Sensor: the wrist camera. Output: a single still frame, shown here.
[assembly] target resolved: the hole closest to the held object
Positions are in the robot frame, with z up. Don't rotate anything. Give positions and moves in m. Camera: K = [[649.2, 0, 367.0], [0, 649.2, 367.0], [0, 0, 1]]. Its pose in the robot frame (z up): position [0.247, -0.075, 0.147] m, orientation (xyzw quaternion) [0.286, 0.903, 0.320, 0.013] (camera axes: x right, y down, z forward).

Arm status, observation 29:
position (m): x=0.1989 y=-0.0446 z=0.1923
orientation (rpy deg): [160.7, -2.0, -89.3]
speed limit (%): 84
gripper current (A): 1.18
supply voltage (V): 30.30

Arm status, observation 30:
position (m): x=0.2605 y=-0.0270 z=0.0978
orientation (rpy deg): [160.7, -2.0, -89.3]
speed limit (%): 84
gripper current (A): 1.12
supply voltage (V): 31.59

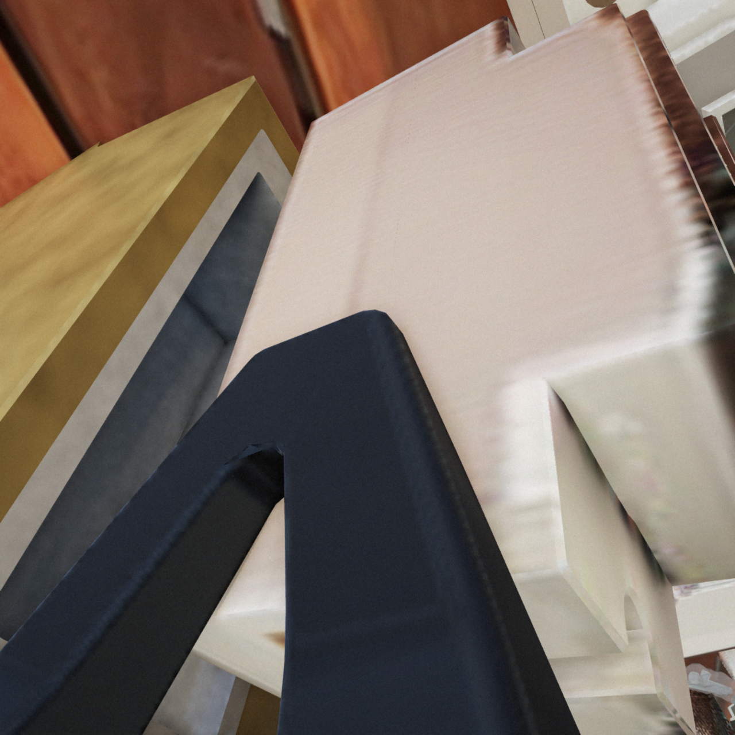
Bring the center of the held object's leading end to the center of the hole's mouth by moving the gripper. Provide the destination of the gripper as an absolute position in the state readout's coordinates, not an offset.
x=0.2785 y=-0.0256 z=0.0903

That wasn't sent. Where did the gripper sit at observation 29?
x=0.1989 y=-0.0446 z=0.1923
